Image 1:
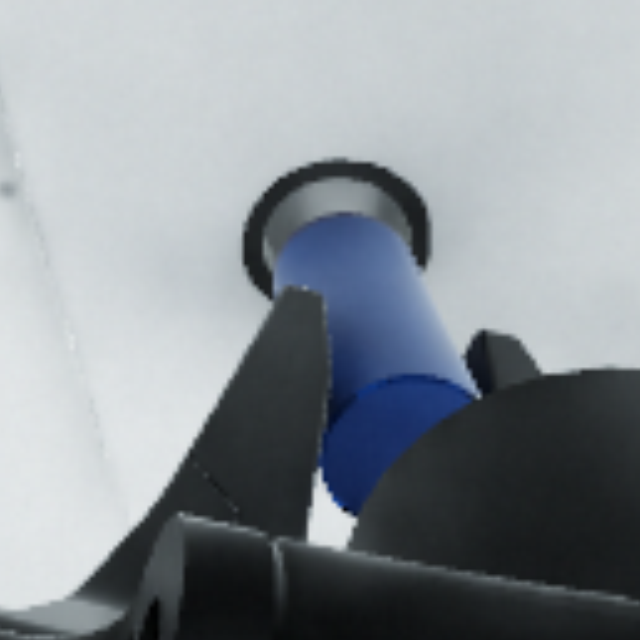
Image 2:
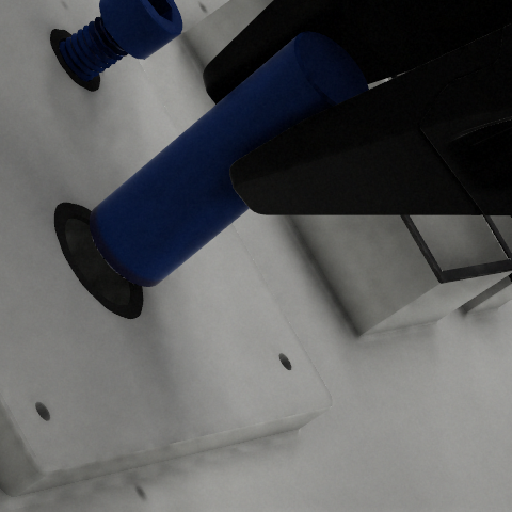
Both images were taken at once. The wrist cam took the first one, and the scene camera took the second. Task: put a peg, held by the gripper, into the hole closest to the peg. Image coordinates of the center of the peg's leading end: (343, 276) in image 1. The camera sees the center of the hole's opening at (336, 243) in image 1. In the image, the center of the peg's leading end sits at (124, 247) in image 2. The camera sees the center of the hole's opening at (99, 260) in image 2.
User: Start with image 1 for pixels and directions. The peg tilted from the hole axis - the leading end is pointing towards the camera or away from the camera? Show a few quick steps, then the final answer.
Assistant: Leading end at (343, 276)
30 mm back along its center line: (379, 372)
If it were straight, that would be at (370, 411)
The difference has a component of 34.7 px towards the camera
At about 8.24 px/mm, that's 34.7 / 8.24 = 4.2 mm
Its back end leans asin(4.2 / 30) = 8° that way, so its leading end points away from the camera
Answer: Away
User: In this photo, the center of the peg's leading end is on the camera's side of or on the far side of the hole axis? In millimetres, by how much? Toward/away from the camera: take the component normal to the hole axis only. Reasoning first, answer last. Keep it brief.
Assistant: Image 1: leading end at (343, 276), hole at (336, 243)
Image 2: leading end at (124, 247), hole at (99, 260)
Let g be the gap along the axis, d the offset away from image 1's camera, and s the offset to the right in image 1
s ≈ 0.0 mm
In image 1 it looks 3.9 mm out along the axis: 0.46 g + 0.89 d = 3.9
In image 2 it looks 4.5 mm out along the axis: 0.91 g + 0.4 d + 0.1 s = 4.5
Solving: g = 3.9 mm, d = 2.4 mm
Answer: 2.4 mm to the far side
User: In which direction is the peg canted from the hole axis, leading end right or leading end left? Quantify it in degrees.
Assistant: 3° left
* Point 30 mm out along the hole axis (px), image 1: (362, 373)
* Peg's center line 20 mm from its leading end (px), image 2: (206, 178)
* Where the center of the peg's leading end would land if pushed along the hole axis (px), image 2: (106, 259)
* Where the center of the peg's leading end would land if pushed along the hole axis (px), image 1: (340, 260)
